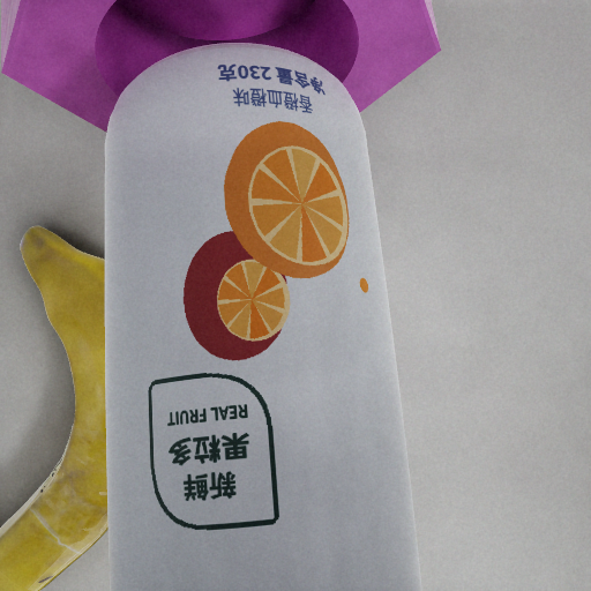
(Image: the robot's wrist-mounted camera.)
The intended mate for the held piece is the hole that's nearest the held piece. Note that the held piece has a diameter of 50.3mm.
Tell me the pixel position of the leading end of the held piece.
[235, 111]
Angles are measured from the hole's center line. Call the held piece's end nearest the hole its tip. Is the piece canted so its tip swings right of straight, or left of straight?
Right
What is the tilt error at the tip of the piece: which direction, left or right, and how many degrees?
Right, 2°
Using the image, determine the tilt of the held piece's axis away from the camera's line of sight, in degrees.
56
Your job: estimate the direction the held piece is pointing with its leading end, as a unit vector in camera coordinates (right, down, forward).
[-0.09, -0.96, 0.26]
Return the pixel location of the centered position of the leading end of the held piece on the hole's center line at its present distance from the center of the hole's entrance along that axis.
[235, 103]
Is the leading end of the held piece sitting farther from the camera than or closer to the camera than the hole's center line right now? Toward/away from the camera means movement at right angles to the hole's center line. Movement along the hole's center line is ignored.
Farther
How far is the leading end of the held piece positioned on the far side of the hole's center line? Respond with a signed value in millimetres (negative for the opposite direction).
3
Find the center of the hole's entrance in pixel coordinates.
[231, 63]
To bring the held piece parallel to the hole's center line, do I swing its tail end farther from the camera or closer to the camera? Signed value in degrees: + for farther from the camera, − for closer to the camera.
2
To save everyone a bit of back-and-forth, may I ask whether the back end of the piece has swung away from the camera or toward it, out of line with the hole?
Toward
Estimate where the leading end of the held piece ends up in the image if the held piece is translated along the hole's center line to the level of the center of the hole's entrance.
[231, 72]
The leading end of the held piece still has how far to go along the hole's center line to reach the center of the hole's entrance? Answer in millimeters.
9 mm
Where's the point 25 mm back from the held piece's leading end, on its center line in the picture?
[243, 225]
